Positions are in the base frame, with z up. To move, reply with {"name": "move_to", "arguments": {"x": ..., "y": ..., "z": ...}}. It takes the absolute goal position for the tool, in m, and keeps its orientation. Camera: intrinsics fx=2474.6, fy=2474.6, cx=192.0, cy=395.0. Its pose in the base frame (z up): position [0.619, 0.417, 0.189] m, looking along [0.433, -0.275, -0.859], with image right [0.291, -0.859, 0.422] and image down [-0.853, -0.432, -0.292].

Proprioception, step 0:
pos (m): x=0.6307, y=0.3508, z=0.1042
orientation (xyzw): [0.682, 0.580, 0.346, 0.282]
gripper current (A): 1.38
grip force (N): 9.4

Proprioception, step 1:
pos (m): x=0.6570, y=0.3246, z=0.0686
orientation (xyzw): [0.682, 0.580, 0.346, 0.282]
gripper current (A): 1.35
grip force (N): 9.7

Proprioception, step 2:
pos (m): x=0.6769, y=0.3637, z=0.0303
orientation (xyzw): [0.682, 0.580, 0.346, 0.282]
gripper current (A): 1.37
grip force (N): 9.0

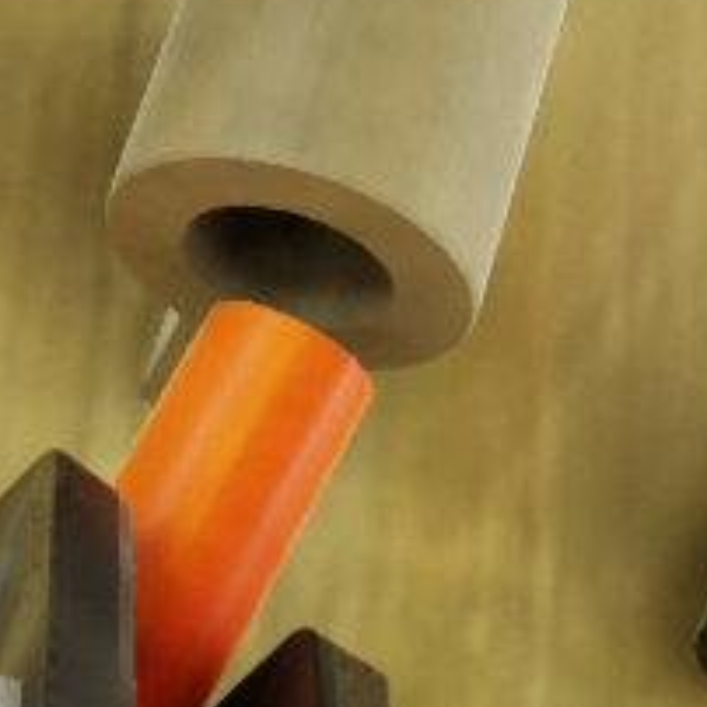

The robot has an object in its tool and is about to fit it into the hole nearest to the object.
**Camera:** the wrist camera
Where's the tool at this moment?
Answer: x=0.6769, y=0.3637, z=0.0303
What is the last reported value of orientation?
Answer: [0.682, 0.580, 0.346, 0.282]
